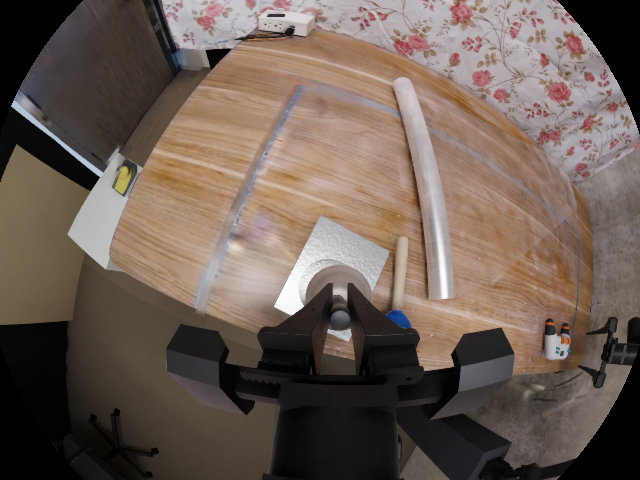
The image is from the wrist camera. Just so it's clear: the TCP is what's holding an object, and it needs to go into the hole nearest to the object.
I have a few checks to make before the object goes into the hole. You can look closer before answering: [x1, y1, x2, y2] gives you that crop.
[260, 200, 460, 400]
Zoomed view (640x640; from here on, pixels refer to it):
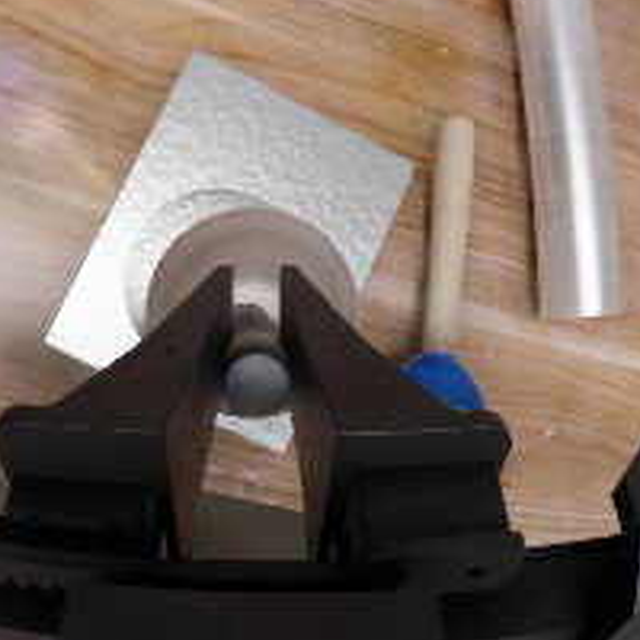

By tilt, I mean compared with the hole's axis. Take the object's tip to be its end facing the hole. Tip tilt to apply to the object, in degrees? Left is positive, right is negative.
+12°

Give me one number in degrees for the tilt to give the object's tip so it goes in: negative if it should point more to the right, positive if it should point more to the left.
+12°

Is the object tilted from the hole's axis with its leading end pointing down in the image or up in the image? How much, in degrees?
3° up

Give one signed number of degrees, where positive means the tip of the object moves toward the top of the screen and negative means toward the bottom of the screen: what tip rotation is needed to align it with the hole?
-3

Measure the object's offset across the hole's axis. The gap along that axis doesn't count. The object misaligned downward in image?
Yes

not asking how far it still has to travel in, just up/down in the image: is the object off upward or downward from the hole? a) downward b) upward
a

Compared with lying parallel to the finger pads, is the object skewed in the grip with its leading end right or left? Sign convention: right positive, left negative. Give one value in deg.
-1
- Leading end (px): [252, 313]
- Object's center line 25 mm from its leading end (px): [252, 321]
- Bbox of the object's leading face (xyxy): [145, 207, 358, 417]
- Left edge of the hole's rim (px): [122, 284]
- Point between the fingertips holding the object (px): [261, 275]
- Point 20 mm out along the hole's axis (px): [229, 285]
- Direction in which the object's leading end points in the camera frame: [0.08, 0.15, 0.99]
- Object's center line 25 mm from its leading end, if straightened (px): [268, 317]
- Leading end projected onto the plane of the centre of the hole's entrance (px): [235, 309]
